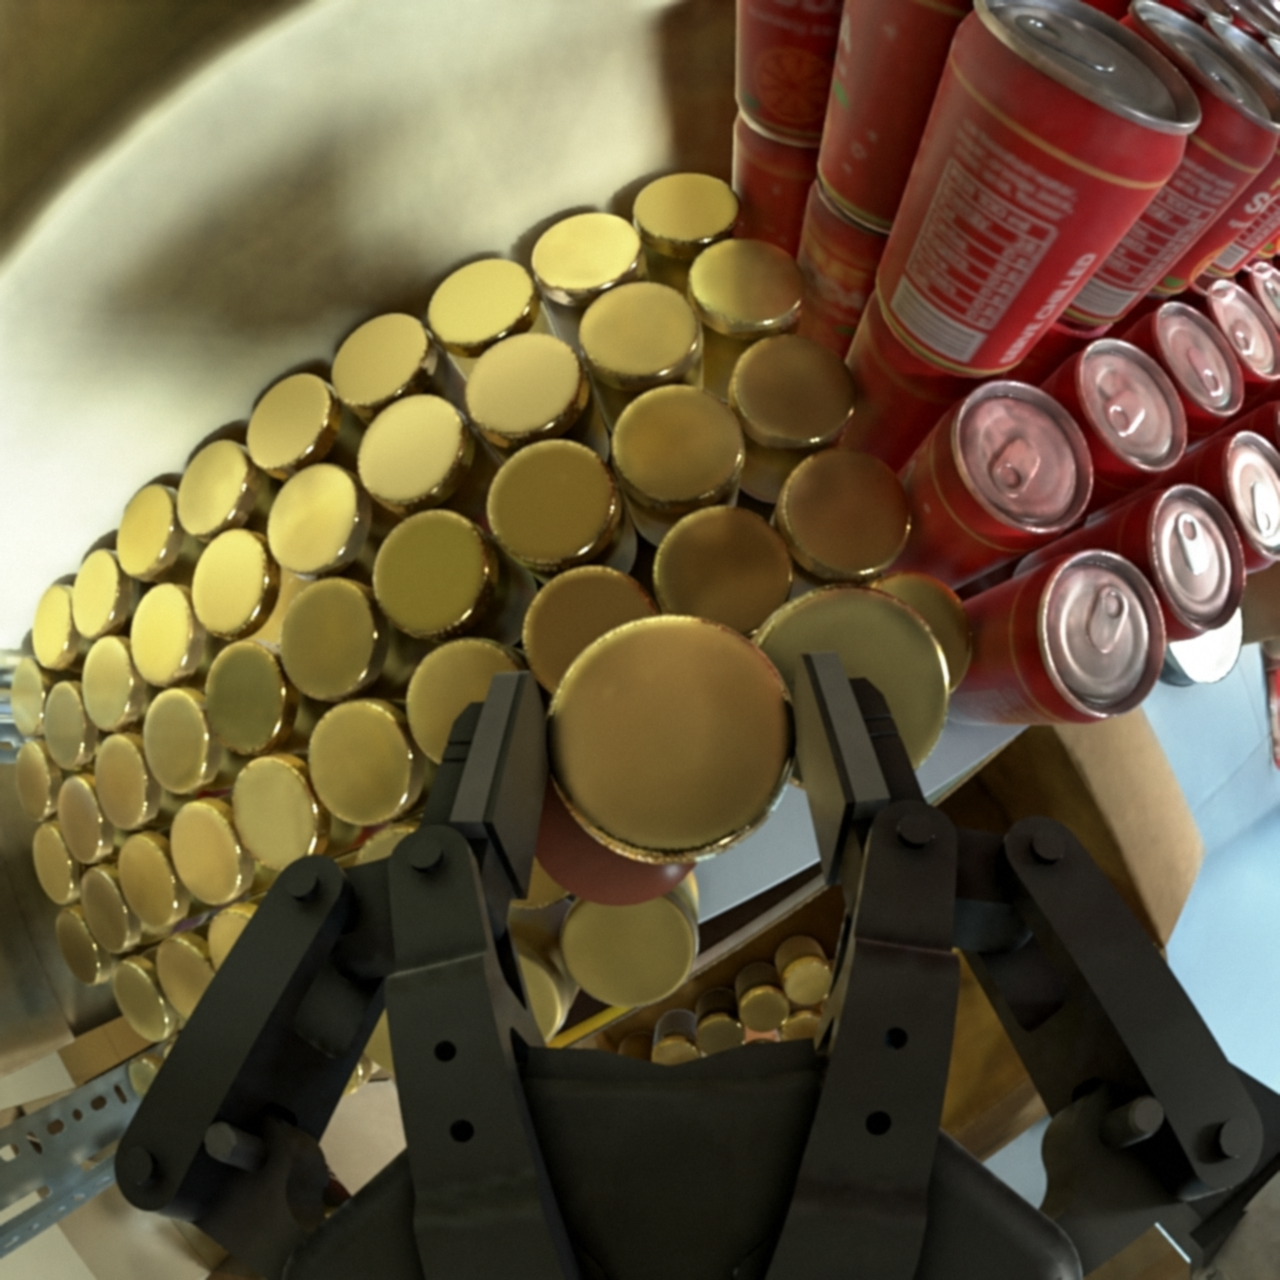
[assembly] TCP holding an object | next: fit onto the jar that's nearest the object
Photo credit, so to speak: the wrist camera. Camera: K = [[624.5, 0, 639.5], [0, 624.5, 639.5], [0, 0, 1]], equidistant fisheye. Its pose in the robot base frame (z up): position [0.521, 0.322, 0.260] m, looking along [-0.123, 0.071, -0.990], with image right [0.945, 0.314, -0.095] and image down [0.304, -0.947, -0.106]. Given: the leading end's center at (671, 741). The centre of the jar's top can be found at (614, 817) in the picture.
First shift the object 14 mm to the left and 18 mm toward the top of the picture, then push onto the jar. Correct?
Not yet. That move goes the wrong way. Swing the object's back end 17° toward the bottom of the picture, pivoting on its leading end. Shift the object 14 mm to the left and 18 mm toward the bottom of the picture. Then push it straight on.
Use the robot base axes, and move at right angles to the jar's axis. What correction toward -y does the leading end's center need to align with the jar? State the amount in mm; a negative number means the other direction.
22
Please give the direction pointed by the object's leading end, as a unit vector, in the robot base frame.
[0.09, -0.28, -0.96]
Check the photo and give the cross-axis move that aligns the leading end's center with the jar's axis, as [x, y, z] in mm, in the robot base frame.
[-7.1, -21.6, 0.0]
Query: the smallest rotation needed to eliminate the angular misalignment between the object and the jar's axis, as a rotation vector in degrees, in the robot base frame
[16, 5, 0]
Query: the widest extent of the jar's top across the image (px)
187
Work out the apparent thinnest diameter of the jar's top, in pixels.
177
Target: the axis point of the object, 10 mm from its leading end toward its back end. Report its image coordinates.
(669, 729)
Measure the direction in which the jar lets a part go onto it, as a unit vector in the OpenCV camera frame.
[0.09, 0.11, 0.99]
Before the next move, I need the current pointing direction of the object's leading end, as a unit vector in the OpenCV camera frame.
[0.09, 0.39, 0.92]
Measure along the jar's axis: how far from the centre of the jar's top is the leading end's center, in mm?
Can't tell exactly when looking along the axis: probably 2 to 18 mm. A look from the side would help.
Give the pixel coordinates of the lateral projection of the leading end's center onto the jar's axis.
(607, 826)
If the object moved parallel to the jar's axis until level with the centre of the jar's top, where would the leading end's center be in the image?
(673, 738)
